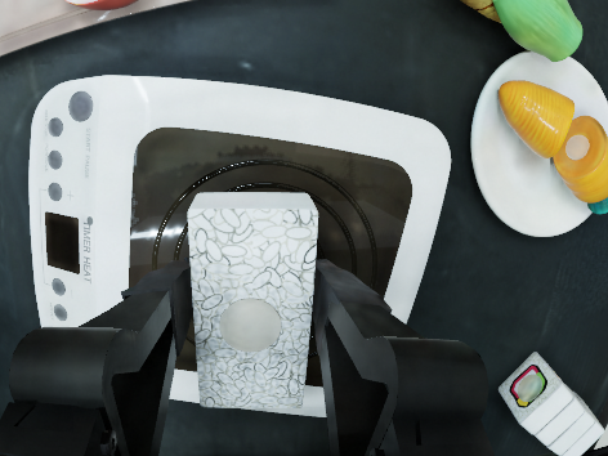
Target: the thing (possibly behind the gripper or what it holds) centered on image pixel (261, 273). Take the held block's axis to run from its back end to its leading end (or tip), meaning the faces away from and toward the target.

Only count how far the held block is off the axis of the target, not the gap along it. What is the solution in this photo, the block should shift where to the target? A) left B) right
B
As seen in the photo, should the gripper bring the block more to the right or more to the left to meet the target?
It should bring it more to the right.
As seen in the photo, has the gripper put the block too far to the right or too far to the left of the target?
It has put it too far to the left.
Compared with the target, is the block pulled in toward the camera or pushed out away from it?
Pulled in
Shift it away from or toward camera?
Away
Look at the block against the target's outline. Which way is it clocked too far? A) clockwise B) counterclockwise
B
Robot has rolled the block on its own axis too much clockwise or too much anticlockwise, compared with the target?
anticlockwise
